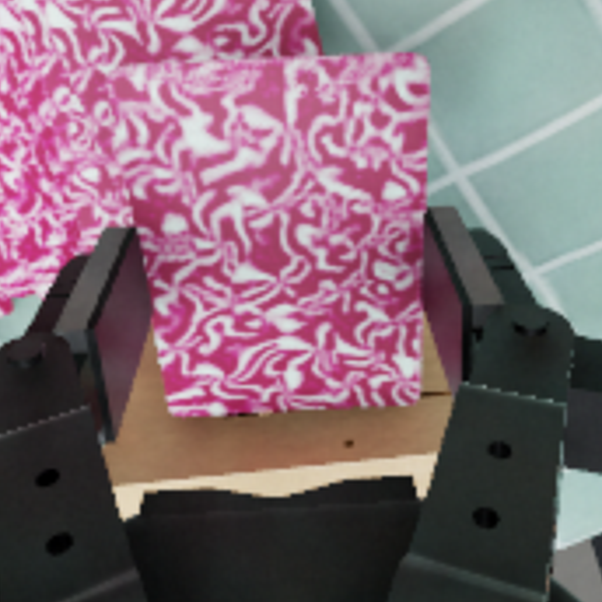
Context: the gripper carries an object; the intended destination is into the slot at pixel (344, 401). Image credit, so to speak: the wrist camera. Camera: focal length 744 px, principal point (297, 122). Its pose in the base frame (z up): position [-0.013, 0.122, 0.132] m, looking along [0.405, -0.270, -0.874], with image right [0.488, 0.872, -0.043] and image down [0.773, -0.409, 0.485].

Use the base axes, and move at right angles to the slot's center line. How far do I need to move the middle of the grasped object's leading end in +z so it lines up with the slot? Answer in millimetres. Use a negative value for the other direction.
-4.6
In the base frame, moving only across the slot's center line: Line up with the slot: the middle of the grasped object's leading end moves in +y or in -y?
+y
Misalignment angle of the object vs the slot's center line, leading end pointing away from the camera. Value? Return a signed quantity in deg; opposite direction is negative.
0
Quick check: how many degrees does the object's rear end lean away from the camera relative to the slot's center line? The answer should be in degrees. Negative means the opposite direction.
0
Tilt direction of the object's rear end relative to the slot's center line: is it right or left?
Right
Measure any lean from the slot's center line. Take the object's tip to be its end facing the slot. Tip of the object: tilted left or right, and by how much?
Left by 4°
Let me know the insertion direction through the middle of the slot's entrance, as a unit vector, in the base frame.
[0.93, -0.37, 0.00]
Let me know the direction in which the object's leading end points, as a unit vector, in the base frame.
[0.90, -0.44, 0.02]
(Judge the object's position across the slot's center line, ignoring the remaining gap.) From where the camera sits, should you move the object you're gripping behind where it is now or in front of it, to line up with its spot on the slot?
Behind
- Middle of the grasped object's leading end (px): (295, 410)
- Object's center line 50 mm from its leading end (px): (279, 231)
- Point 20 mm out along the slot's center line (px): (336, 338)
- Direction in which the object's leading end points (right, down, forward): [0.06, 0.88, 0.47]
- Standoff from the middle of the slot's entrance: 3.0 mm
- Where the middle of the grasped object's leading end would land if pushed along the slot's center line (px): (296, 419)
